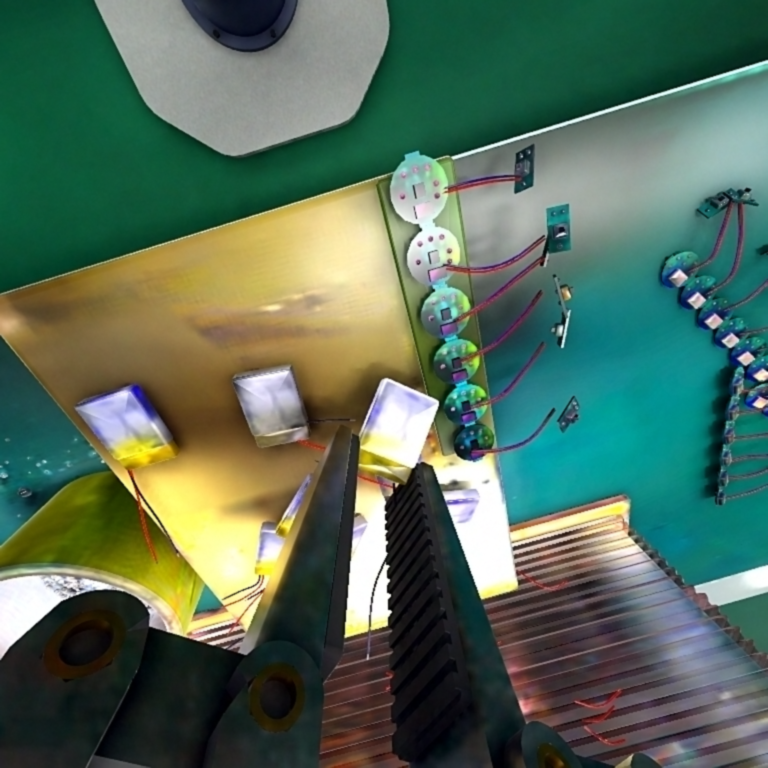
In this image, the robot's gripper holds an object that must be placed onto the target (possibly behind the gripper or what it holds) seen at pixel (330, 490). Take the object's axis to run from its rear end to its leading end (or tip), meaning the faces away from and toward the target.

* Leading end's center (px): (392, 514)
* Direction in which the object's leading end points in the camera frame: [-0.22, 0.03, 0.98]
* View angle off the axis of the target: 42°
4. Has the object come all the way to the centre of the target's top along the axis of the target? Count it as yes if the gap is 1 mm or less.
No
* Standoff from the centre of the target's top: 3.06 cm
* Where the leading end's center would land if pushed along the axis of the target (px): (382, 456)
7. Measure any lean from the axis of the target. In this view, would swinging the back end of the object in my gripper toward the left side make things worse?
No
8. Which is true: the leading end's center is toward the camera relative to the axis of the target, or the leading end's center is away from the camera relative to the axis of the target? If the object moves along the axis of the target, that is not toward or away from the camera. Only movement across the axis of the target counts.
Toward
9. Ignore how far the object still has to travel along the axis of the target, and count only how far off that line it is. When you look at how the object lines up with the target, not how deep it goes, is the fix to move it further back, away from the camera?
Yes
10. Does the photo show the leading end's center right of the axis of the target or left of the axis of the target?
Right
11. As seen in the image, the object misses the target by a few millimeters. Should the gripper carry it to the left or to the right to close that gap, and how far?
To the left, 22.1 mm
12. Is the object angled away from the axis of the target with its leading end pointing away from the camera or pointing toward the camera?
Away
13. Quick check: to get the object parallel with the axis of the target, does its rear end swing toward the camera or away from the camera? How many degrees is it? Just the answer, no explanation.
Away, 26°
